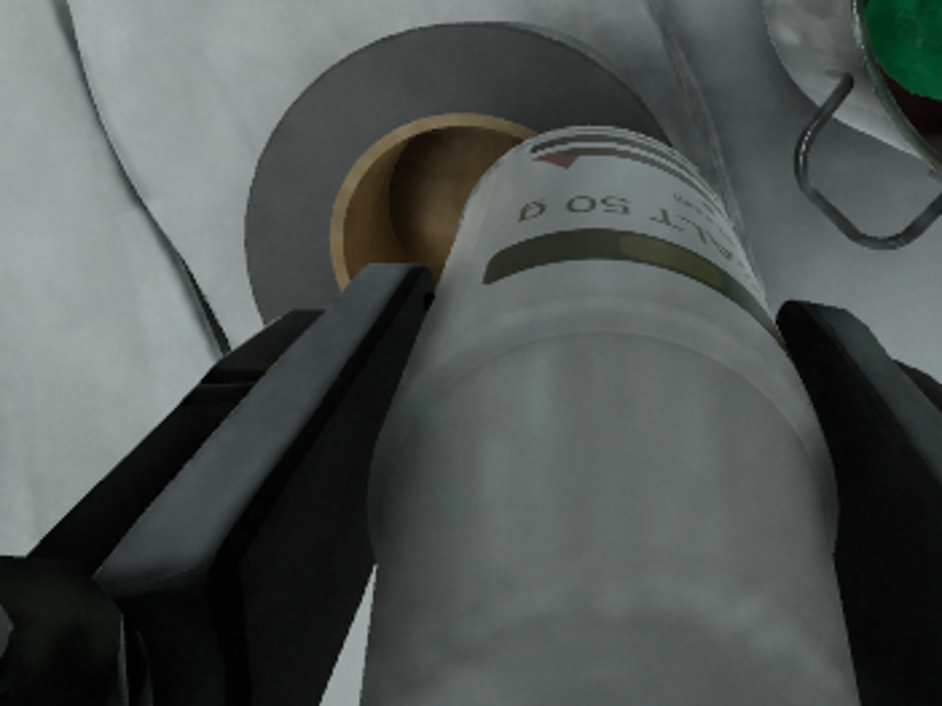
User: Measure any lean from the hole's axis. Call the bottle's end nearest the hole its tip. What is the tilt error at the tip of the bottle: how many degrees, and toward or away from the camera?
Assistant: 2.9° toward the camera
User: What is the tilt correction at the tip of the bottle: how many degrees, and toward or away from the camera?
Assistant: 2.9° away from the camera
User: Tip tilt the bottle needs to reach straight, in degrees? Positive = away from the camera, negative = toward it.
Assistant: +2.9°
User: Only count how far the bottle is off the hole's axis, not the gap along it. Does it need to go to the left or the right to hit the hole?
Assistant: left
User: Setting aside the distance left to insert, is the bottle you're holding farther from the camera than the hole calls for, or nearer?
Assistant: Nearer
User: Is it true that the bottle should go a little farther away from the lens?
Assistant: Yes
